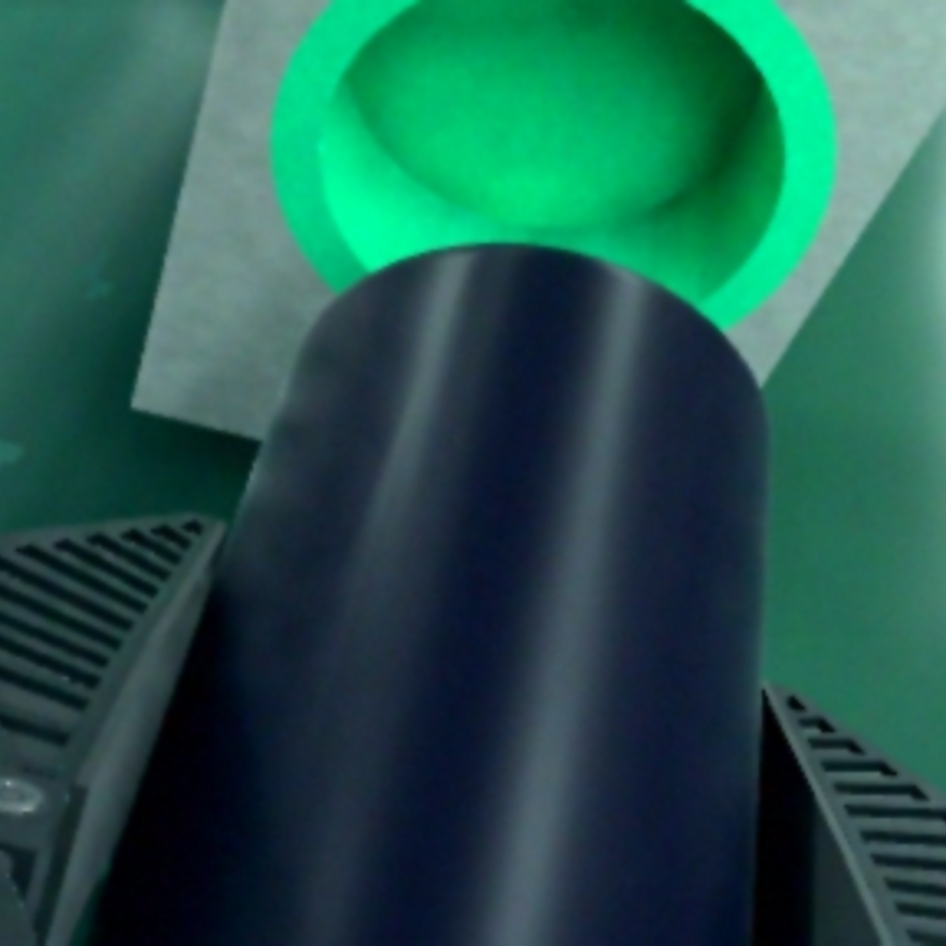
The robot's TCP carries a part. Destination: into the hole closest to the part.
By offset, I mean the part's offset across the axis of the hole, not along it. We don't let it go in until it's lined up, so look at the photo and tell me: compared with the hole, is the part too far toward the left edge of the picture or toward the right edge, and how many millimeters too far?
Toward the left edge, 2 mm
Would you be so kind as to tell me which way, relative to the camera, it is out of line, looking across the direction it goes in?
Away from the camera
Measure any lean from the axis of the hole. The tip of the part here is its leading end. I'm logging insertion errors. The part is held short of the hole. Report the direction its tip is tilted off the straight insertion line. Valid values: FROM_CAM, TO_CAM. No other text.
FROM_CAM
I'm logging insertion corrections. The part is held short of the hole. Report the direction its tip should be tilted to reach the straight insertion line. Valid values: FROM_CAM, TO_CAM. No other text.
TO_CAM
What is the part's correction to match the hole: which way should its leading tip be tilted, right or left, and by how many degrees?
Left, 6 degrees
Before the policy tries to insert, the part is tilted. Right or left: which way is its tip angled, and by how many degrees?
Right, 6 degrees
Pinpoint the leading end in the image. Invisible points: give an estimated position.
[526, 434]
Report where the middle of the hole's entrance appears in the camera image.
[551, 176]
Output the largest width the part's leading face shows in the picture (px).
488
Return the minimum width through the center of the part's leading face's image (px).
346
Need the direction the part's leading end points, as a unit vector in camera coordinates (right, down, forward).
[0.15, -0.71, 0.69]
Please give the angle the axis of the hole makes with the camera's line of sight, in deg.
37
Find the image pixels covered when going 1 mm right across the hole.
7.2
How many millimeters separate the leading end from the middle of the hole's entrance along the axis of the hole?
41 mm
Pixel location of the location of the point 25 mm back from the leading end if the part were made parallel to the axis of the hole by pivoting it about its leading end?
[520, 592]
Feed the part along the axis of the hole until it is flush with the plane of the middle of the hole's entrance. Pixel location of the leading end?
[534, 225]
